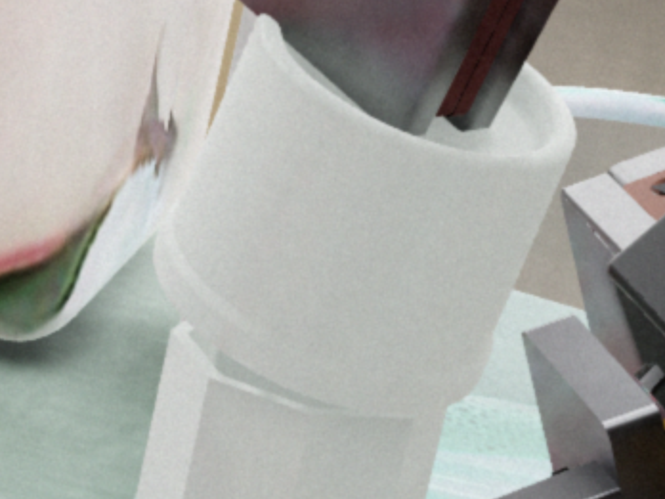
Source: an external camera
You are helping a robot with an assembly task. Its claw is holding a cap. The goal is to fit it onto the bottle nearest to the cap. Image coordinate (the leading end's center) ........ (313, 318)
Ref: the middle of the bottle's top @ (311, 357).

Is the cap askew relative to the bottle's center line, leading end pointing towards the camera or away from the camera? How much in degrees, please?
away, 7°
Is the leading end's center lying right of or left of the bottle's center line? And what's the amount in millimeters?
left, 0.6 mm
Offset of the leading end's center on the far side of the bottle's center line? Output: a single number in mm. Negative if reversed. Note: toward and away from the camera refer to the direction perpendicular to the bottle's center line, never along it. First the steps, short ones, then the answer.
Leading end at (313, 318), bottle at (311, 357)
Gap along the axis ≈ 5.3 mm
Pushed straight on, it lands at (301, 371)
Its miss has a component of 16.1 px towards the camera
Scale that way ≈ 4.16 px/mm
Offset = 16.1 / 4.16 = 3.9 mm
=> -3.9
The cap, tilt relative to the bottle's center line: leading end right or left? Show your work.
Leading end at (313, 318)
10 mm back along its center line: (353, 225)
If it were straight, that would be at (336, 214)
The difference has a component of 18.9 px right
At about 11.41 px/mm, that's 18.9 / 11.41 = 1.7 mm
Its top leans asin(1.7 / 10) = 10° that way, so its leading end points left
=> left
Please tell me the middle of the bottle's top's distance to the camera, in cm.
29.8 cm
